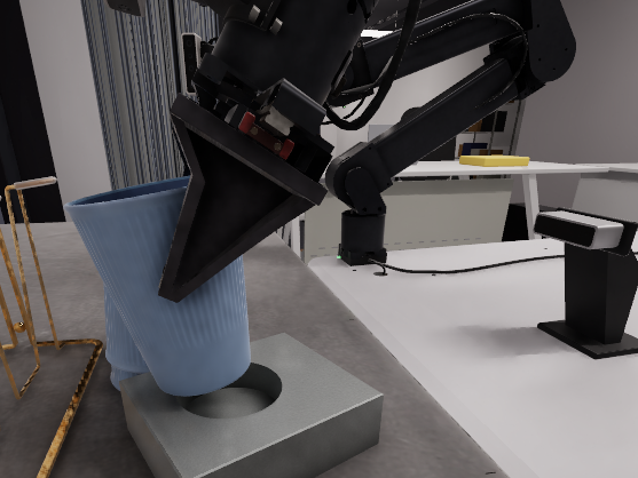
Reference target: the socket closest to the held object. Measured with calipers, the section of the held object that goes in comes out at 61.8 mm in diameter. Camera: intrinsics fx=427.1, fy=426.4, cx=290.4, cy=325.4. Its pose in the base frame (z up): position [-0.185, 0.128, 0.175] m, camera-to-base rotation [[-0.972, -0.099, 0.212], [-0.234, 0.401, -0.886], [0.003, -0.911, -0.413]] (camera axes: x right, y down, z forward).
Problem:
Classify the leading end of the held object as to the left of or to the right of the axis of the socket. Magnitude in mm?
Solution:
13.6 mm left

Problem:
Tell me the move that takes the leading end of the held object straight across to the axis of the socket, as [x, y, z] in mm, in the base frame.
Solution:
[-16.1, 2.3, 0.0]

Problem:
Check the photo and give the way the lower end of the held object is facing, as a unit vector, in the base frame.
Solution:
[-0.16, -0.05, -0.99]

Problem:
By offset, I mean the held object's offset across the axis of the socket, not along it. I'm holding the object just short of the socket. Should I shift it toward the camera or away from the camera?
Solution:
I should shift it toward the camera.

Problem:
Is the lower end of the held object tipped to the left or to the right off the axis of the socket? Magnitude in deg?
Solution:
10° right

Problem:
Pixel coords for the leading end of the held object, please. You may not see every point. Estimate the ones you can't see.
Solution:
[205, 370]

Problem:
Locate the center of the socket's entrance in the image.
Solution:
[229, 386]

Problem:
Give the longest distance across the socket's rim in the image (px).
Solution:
107

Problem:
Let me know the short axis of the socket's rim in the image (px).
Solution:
57

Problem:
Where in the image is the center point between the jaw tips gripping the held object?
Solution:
[170, 279]

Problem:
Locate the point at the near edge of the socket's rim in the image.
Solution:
[233, 418]

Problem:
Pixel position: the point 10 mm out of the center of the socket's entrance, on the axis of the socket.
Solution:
[228, 372]

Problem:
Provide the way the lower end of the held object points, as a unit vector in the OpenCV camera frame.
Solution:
[0.17, 0.90, 0.41]

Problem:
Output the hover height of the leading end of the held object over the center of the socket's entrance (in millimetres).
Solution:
7.9

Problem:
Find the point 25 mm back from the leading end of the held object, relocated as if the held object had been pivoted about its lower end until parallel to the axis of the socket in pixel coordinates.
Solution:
[201, 332]

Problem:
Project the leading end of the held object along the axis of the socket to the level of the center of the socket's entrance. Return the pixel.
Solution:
[206, 381]

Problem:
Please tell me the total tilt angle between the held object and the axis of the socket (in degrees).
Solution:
10
